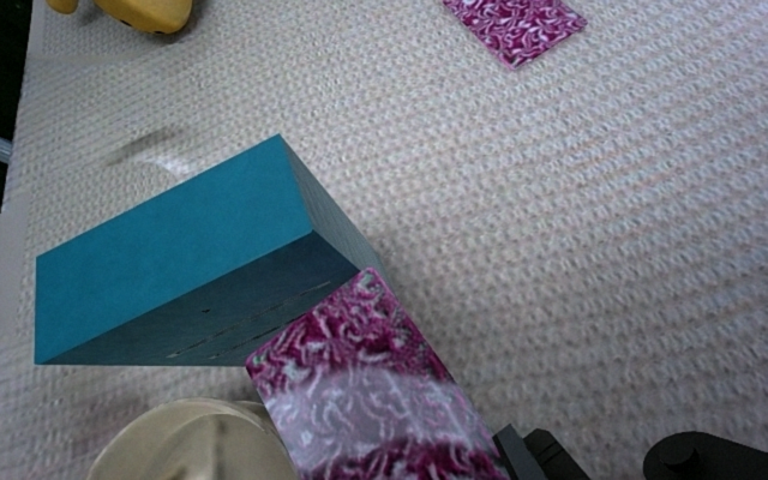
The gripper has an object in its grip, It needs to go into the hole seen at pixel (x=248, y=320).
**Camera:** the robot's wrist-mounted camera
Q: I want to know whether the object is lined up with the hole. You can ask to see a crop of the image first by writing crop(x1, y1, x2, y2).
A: crop(110, 100, 490, 480)
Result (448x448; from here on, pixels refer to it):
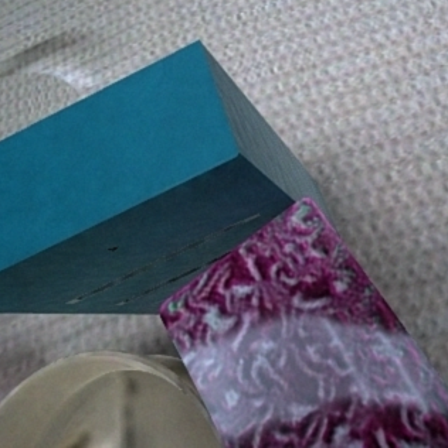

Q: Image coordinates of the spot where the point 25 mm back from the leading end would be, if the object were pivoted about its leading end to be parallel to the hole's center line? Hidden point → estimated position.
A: (257, 333)

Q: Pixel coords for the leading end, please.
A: (232, 250)

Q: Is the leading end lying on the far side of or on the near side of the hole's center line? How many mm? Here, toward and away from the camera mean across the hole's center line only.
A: 6.0 mm to the near side

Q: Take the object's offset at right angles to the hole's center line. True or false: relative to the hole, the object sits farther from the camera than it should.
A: False

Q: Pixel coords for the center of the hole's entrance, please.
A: (163, 259)

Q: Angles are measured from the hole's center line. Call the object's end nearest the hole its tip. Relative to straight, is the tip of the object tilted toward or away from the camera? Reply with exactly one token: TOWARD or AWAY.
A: AWAY

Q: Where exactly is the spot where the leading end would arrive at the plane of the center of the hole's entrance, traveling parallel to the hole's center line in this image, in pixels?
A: (227, 233)

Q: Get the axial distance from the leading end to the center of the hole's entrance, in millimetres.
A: 5.7

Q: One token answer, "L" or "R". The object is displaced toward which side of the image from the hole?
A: R

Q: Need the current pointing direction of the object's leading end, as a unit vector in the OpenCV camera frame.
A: [-0.56, -0.74, 0.37]

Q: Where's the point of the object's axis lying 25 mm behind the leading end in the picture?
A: (275, 323)

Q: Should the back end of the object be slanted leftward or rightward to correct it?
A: It should be slanted leftward.

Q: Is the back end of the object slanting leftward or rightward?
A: It slants rightward.
